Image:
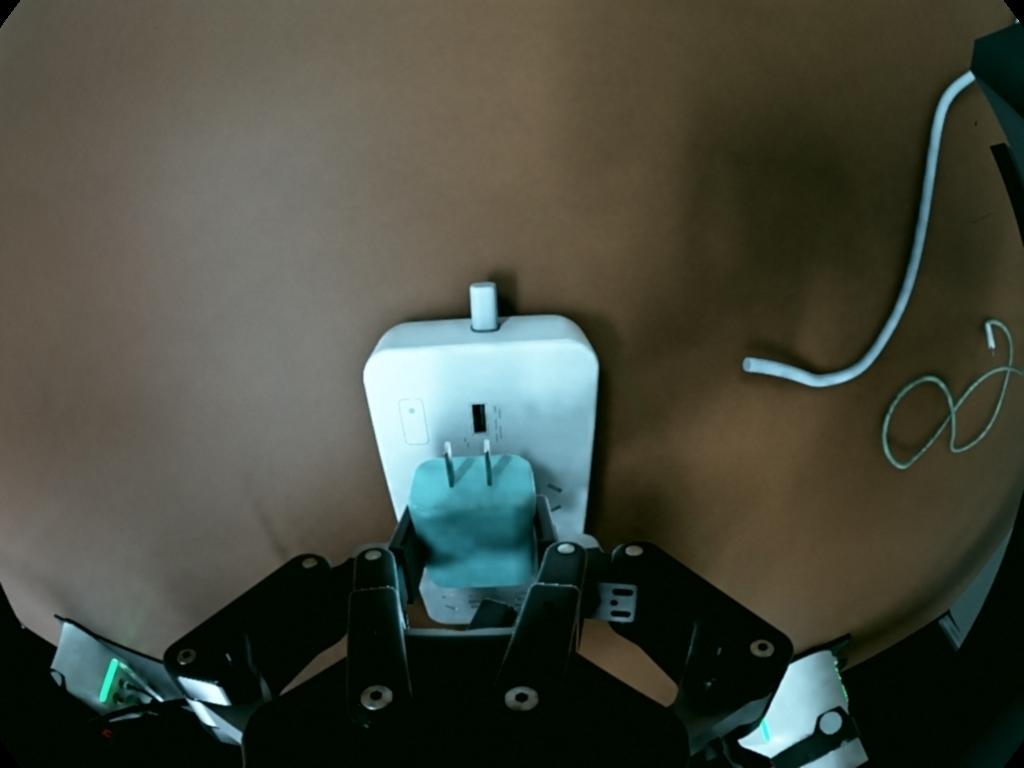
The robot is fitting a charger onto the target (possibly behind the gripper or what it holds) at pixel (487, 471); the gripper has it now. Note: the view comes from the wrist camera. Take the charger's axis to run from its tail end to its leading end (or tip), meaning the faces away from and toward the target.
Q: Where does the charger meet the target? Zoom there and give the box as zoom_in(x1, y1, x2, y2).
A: zoom_in(220, 180, 740, 700)
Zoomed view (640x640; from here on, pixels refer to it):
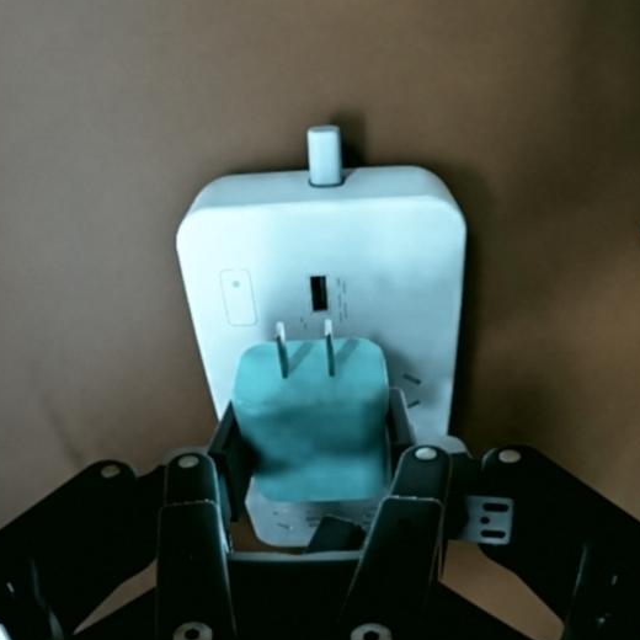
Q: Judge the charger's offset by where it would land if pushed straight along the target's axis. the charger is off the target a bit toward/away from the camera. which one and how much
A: away, 3.3 mm
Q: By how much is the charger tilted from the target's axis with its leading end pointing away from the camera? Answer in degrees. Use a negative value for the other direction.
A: 0
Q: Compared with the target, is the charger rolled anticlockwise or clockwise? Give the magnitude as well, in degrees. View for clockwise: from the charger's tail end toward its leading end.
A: 0°
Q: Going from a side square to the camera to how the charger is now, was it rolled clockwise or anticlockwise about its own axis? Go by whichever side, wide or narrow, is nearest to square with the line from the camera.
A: anticlockwise
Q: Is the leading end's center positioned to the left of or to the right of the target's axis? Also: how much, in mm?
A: left, 4.4 mm
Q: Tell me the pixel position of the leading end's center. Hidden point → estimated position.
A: [316, 390]
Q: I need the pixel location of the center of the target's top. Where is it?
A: [329, 359]
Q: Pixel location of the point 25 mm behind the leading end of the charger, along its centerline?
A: [315, 449]
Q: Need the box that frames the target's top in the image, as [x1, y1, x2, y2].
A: [169, 198, 469, 466]
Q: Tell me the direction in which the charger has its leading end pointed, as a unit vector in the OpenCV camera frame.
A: [-0.05, -0.47, 0.88]
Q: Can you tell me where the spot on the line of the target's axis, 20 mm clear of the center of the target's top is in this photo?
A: [330, 400]
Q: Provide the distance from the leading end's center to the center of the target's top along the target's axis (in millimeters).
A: 11.8 mm
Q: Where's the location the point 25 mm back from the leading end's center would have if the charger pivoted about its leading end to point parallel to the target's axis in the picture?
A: [315, 449]
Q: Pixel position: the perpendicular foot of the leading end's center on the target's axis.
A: [330, 382]
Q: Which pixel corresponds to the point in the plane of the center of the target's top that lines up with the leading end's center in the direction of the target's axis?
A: [316, 366]
